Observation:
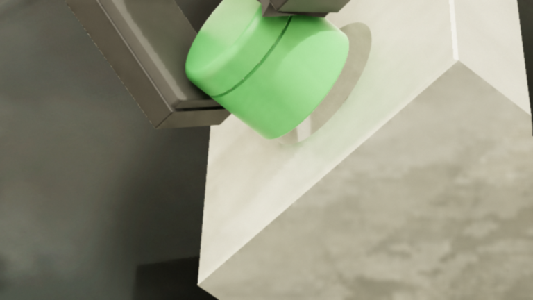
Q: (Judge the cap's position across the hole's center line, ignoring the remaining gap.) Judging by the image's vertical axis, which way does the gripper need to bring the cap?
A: Up

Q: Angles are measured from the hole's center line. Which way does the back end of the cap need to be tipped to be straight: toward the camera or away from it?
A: The back end needs to be tipped toward the camera.

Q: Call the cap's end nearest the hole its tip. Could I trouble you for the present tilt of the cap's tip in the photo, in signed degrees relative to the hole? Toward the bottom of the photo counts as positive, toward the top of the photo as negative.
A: +2°

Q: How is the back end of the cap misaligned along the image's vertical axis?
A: Tilted up
